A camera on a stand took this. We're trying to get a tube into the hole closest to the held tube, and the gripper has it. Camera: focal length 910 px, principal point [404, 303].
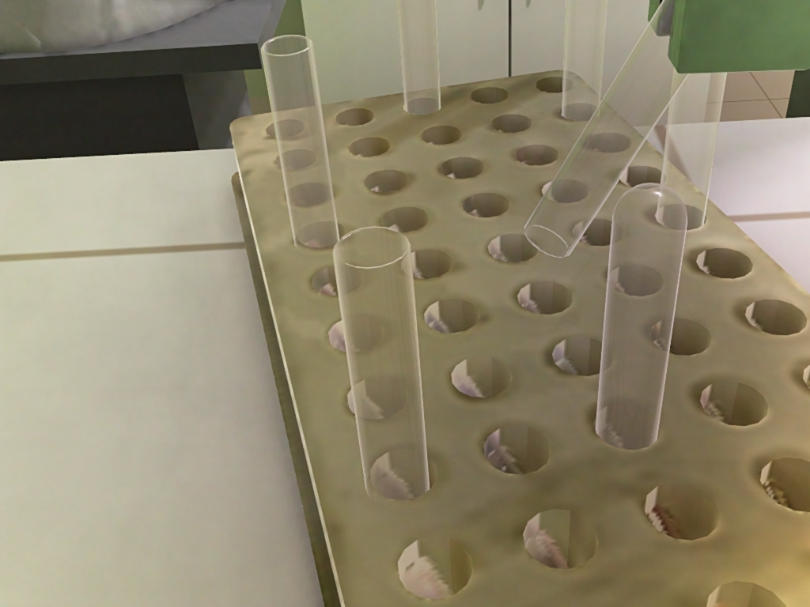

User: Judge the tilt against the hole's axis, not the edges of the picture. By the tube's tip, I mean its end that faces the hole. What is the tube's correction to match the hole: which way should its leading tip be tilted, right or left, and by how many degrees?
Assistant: Right, 27 degrees
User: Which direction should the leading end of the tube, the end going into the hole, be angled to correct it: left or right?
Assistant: right
